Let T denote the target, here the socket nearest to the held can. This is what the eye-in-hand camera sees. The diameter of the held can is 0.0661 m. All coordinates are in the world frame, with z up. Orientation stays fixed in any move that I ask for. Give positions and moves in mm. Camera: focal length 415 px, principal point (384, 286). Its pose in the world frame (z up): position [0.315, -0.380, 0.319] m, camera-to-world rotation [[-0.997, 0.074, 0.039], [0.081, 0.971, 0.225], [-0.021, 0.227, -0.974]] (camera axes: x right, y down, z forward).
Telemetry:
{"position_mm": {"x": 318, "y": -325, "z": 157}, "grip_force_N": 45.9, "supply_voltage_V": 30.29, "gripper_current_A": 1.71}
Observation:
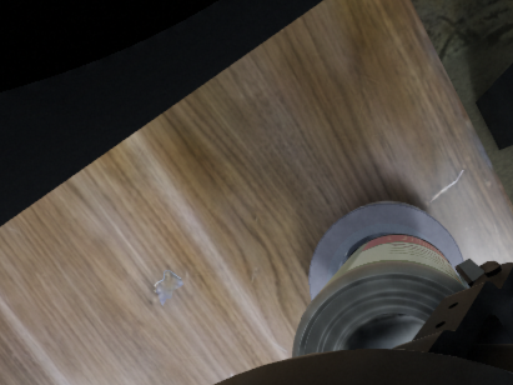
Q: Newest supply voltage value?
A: 30.29 V
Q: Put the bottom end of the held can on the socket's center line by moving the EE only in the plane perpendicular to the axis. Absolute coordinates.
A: {"x": 324, "y": -320, "z": 157}
